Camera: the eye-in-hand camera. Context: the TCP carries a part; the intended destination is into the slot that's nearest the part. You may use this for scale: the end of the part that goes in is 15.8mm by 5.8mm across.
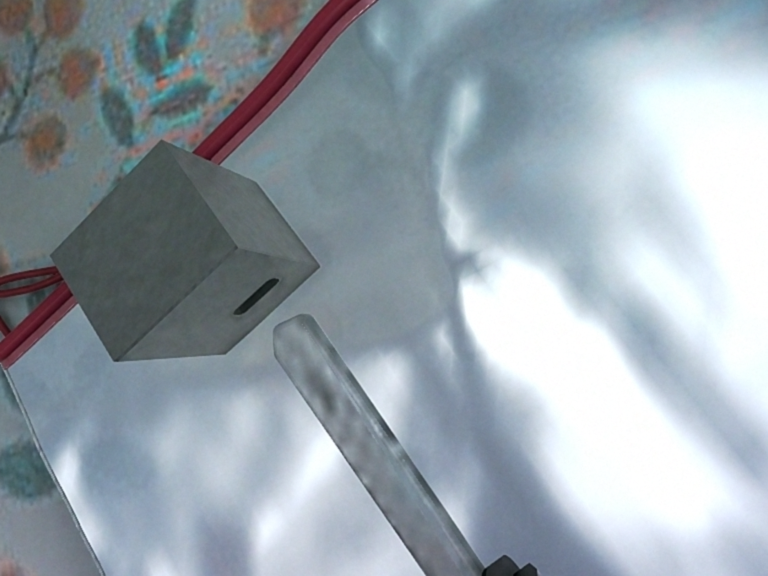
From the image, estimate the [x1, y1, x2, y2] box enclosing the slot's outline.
[233, 278, 278, 314]

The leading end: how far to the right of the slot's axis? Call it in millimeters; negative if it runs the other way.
1.9

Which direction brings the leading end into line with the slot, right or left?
left

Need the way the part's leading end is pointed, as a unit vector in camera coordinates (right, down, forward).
[-0.59, -0.78, 0.23]

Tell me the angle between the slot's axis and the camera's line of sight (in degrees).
69 degrees

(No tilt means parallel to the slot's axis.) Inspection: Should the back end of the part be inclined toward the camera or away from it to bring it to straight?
The back end should be inclined 2° toward the camera.

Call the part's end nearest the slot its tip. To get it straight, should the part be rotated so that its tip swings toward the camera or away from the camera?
Away from the camera

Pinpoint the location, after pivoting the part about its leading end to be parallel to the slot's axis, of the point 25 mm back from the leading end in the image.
(332, 392)

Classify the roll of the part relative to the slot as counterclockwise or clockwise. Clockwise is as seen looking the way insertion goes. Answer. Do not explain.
counterclockwise

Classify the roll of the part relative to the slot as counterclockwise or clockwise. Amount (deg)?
counterclockwise, 6 degrees

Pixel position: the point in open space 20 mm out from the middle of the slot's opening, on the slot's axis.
(294, 351)

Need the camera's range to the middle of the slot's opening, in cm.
17.9 cm

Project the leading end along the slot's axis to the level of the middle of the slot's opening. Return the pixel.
(260, 291)

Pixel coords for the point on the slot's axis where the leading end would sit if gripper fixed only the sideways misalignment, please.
(277, 327)

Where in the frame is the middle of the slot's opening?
(256, 296)

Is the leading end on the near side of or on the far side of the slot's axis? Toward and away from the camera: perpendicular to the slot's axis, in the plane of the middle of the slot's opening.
near side

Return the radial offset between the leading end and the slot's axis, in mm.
2.6 mm
